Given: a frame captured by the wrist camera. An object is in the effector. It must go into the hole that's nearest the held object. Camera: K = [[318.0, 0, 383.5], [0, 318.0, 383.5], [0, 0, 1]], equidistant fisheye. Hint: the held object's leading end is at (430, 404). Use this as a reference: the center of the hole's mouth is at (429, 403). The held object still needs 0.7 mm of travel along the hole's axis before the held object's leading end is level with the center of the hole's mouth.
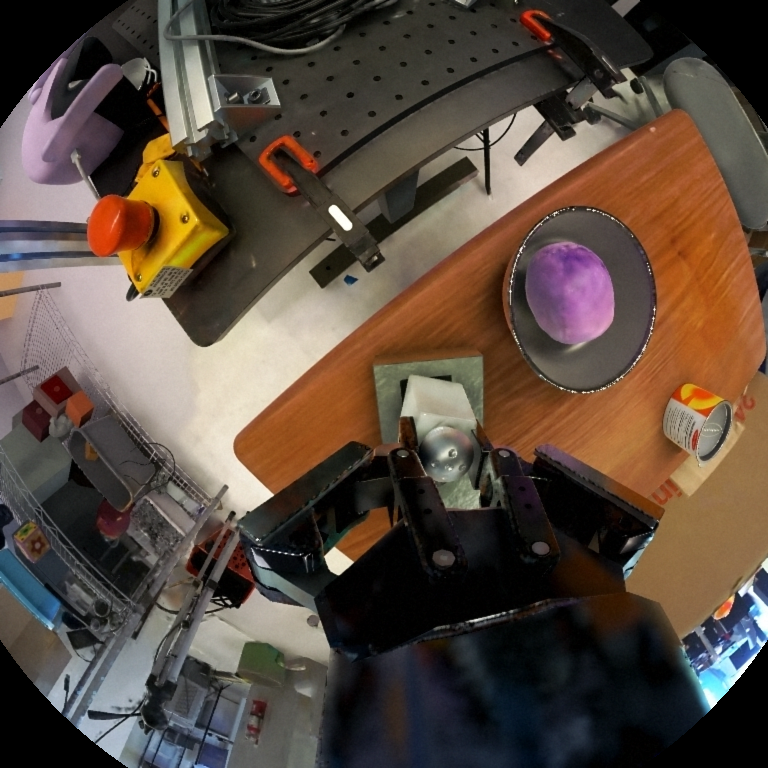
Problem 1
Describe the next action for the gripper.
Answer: Roll the object 16° anticlockwise, as seen from its rear end. Then push it straight in.
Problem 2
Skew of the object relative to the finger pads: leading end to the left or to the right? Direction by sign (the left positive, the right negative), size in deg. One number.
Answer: 0
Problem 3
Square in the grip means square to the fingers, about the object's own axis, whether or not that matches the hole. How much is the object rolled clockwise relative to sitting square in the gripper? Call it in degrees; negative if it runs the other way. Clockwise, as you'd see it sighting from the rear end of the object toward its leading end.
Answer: +9
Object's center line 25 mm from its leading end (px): (434, 419)
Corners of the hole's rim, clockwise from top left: (399, 379), (455, 374), (457, 425), (404, 430)
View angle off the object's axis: 21°
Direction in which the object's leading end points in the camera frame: [0.03, -0.28, 0.96]
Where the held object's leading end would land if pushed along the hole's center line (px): (430, 403)
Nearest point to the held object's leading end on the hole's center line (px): (429, 403)
